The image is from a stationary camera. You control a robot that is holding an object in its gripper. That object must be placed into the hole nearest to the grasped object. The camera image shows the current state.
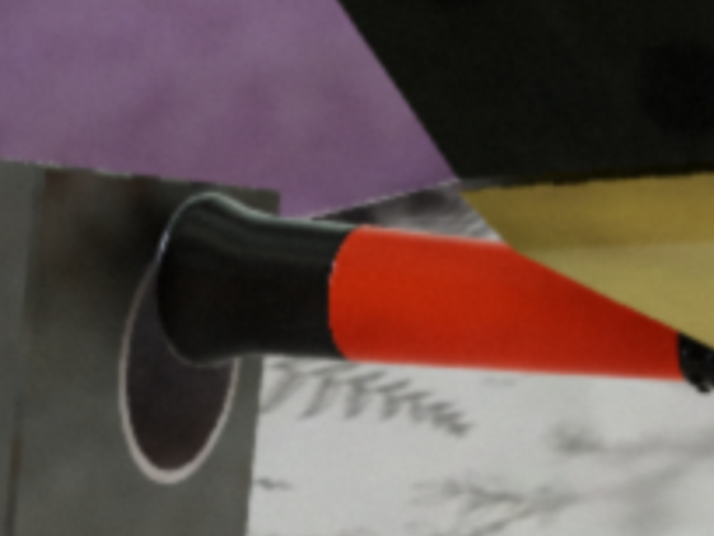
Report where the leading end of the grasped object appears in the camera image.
[192, 279]

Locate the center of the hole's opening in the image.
[184, 357]

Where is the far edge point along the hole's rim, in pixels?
[234, 362]

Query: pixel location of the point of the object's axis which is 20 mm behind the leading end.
[390, 296]

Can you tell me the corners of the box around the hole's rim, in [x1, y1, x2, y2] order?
[126, 242, 236, 470]

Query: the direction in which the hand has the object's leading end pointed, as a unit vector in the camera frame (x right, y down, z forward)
[-0.93, -0.11, 0.35]

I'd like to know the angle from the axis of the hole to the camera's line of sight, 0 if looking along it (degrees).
62.9

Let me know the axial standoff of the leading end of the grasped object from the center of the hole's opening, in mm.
2

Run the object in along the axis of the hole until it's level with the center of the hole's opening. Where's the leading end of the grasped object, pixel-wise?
[172, 276]

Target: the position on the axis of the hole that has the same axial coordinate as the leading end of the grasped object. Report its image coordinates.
[203, 360]

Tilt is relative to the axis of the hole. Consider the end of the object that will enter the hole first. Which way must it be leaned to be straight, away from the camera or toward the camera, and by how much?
Toward the camera, 3.6°

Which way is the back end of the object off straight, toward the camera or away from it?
Toward the camera, by 3.6°.

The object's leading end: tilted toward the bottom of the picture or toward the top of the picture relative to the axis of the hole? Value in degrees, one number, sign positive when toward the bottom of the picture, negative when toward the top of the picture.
2.0

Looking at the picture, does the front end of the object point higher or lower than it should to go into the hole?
lower

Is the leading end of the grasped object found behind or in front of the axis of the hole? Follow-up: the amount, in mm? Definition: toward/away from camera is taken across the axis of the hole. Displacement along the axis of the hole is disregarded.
4 mm in front

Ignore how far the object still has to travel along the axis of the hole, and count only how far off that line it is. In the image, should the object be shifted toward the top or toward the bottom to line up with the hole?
Toward the bottom

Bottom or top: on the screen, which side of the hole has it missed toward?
top

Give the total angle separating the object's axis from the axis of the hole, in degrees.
4.1
